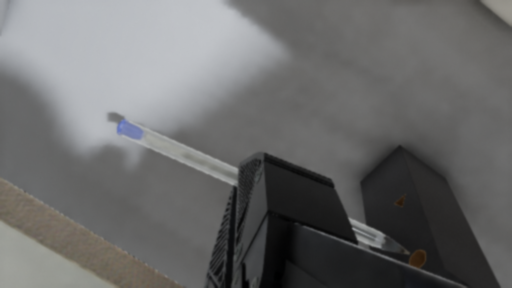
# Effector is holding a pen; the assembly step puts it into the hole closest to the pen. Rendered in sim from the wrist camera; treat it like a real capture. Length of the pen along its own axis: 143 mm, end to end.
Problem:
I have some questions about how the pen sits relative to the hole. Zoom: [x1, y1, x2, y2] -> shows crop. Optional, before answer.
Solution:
[350, 188, 450, 288]
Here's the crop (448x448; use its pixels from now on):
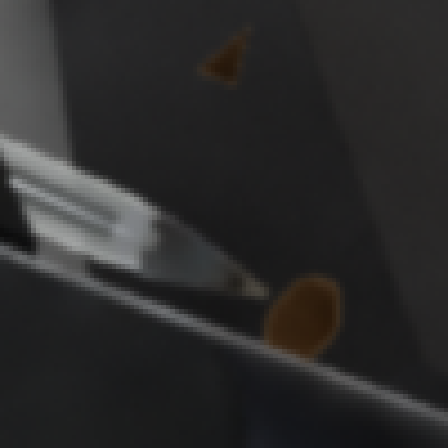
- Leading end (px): (264, 293)
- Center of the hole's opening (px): (302, 320)
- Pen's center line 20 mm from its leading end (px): (88, 215)
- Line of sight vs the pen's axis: 62°
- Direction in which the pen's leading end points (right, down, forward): [0.91, 0.41, 0.03]
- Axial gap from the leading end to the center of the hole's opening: 2 mm
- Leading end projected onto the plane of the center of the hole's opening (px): (280, 304)
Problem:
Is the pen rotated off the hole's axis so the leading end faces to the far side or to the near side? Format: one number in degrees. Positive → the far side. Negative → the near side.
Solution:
-7
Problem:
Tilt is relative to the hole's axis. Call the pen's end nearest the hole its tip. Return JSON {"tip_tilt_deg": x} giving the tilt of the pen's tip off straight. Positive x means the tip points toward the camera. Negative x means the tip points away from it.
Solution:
{"tip_tilt_deg": 7}
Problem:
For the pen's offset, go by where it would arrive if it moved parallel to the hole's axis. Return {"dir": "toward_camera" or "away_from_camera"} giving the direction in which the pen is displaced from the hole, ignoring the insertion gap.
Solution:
{"dir": "away_from_camera"}
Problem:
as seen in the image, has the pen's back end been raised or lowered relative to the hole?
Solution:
it's been lowered.
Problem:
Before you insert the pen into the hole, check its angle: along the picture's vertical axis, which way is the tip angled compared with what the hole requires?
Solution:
Up
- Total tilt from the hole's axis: 12°
